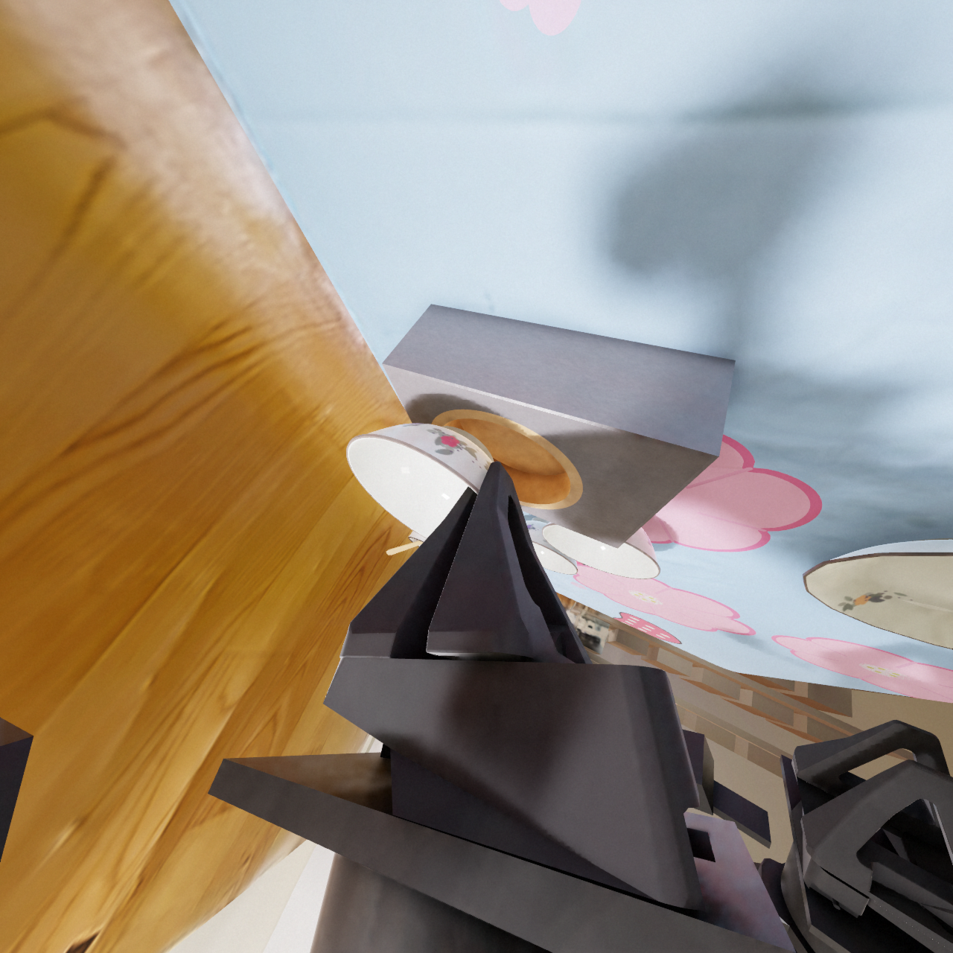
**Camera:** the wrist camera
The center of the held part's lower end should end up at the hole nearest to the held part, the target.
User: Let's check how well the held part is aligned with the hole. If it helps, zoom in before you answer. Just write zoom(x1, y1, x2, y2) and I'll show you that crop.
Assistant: zoom(280, 250, 690, 660)
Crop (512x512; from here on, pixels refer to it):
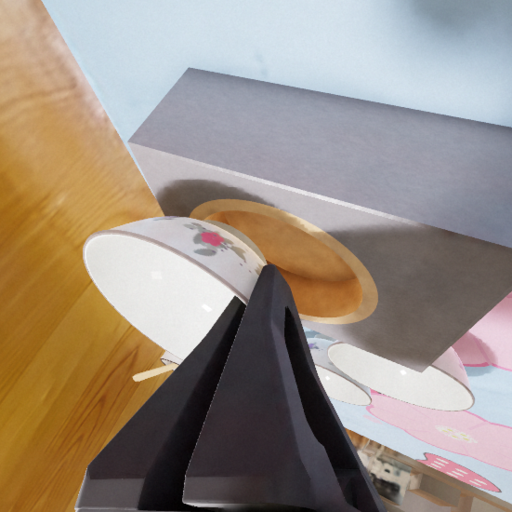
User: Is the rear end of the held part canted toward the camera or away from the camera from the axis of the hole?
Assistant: Toward
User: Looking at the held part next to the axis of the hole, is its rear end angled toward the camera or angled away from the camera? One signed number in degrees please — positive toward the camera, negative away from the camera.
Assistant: 8.7
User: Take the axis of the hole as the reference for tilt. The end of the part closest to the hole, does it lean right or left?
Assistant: It leans right.
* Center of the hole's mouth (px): (275, 271)
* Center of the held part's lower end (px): (227, 255)
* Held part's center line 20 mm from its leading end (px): (203, 288)
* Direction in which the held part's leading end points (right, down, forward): [0.46, -0.73, 0.51]
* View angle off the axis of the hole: 64.2°
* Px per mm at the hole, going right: 2.2
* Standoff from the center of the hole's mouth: 5.6 mm
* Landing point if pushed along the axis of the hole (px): (232, 245)
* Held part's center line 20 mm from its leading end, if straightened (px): (205, 293)
